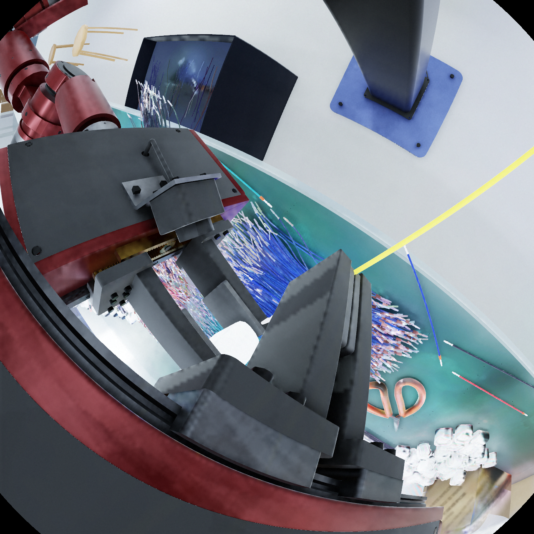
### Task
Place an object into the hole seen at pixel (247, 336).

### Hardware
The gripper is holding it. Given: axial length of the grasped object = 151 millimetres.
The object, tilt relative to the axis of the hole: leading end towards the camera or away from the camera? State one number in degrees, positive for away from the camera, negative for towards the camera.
1

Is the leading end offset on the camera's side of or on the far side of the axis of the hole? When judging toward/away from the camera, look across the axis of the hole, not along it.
far side

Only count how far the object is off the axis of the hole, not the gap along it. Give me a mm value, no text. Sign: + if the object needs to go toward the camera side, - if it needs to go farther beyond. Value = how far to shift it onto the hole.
2.1
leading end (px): (262, 323)
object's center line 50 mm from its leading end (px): (342, 279)
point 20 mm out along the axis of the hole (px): (271, 325)
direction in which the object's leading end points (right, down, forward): [-0.62, 0.47, 0.63]
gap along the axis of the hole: 12.7 mm
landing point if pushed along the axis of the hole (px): (247, 330)
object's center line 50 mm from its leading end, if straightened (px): (343, 280)
